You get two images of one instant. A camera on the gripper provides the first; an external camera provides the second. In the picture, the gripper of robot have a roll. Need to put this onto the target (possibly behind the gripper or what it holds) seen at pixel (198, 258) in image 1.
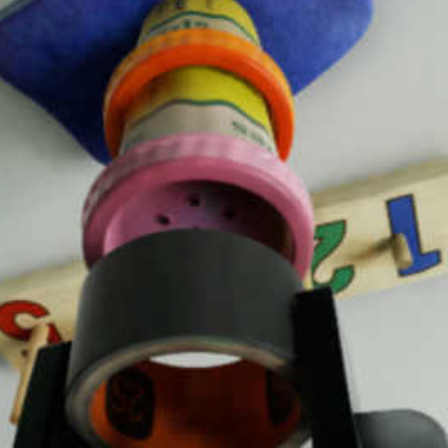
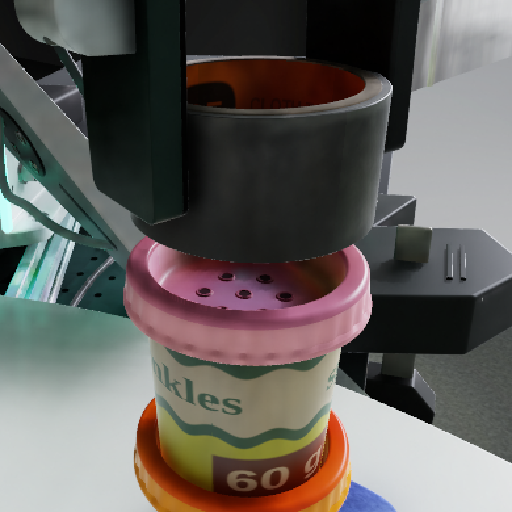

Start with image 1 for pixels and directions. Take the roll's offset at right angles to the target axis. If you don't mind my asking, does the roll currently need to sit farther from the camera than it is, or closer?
closer
